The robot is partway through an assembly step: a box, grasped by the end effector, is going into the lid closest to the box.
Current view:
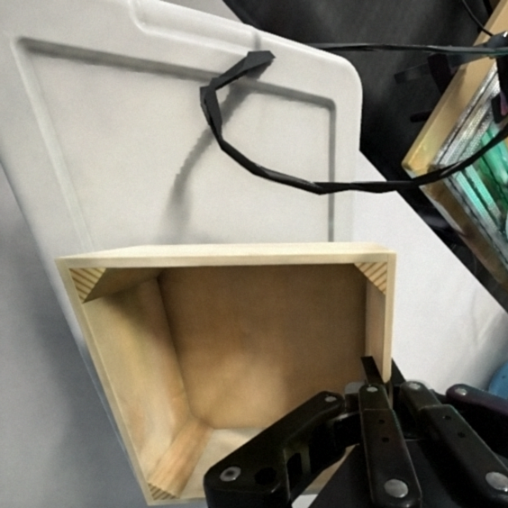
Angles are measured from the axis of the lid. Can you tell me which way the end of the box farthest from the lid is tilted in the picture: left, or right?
Left
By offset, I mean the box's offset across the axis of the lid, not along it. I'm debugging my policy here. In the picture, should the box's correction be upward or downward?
Upward
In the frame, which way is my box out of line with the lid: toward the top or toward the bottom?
bottom
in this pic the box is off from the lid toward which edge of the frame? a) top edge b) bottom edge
b
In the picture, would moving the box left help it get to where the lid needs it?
Yes
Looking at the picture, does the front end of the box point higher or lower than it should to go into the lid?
lower
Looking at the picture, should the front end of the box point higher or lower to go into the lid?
higher
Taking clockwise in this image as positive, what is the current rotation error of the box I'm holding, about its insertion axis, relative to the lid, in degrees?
-2°
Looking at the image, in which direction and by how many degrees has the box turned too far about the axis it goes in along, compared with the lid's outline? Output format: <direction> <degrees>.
counterclockwise 2
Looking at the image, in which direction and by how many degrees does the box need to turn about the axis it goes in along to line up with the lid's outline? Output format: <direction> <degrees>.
clockwise 2
